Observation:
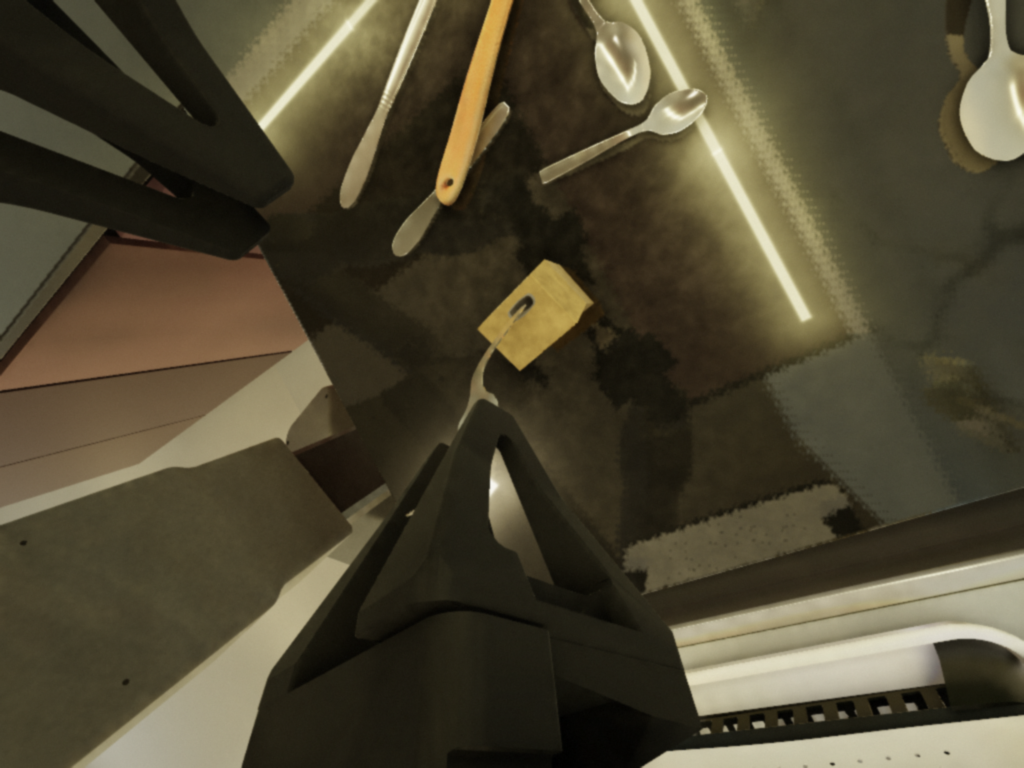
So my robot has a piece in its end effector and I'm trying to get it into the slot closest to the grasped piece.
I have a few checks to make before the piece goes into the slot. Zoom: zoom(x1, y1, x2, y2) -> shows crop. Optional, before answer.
zoom(470, 260, 570, 360)
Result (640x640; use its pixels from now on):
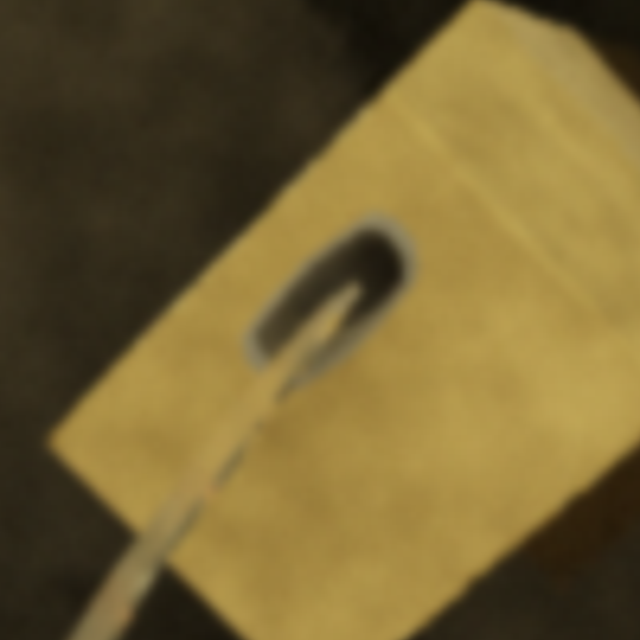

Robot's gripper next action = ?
Swing the piece's rear end 7° to the left and 4° toward the bottom of the picture, pivoting on its leading end. Then guide it straight in.

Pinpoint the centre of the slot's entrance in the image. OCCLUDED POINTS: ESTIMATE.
(331, 304)

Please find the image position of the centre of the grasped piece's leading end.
(326, 311)

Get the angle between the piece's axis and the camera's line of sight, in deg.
19°

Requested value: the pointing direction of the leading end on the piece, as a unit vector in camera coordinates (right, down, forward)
[0.18, -0.45, 0.87]

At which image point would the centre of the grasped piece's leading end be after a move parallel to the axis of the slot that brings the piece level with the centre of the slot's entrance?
(330, 307)

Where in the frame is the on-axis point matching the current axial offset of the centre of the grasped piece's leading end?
(327, 308)

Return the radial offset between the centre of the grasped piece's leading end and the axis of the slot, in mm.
0.3 mm
